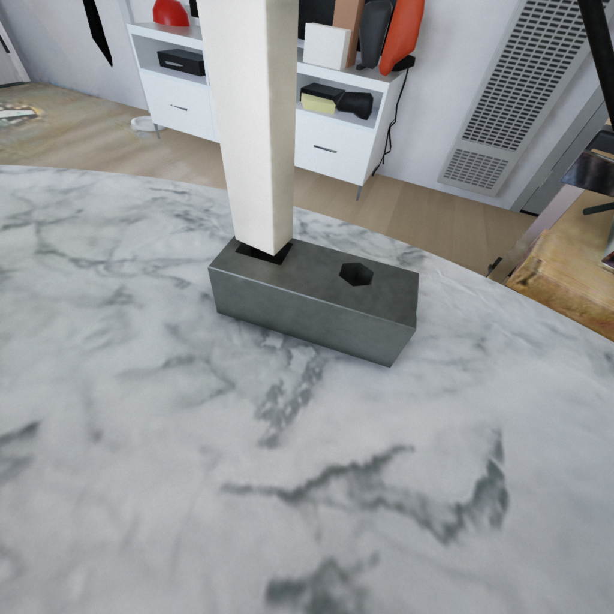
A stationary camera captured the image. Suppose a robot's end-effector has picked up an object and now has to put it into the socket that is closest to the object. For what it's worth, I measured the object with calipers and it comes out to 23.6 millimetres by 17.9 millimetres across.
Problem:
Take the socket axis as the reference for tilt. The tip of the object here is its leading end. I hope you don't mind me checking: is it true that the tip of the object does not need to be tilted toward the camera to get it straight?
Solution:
No

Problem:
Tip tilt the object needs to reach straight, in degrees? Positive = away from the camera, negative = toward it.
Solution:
-2°

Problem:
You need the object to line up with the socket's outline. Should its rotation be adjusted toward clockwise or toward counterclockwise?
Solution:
It should be adjusted toward counterclockwise.

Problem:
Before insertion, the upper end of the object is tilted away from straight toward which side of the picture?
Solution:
Left

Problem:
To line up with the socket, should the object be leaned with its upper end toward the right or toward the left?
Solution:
Its upper end should be leaned toward the right.

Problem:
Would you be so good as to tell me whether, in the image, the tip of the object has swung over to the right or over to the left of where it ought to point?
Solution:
It has swung 3° over to the right.

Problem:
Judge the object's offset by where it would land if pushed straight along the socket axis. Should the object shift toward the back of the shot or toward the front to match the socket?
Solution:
Toward the front

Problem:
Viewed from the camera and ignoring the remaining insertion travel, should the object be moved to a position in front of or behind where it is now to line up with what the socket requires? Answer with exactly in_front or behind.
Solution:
in_front

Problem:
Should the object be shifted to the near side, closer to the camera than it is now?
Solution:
Yes
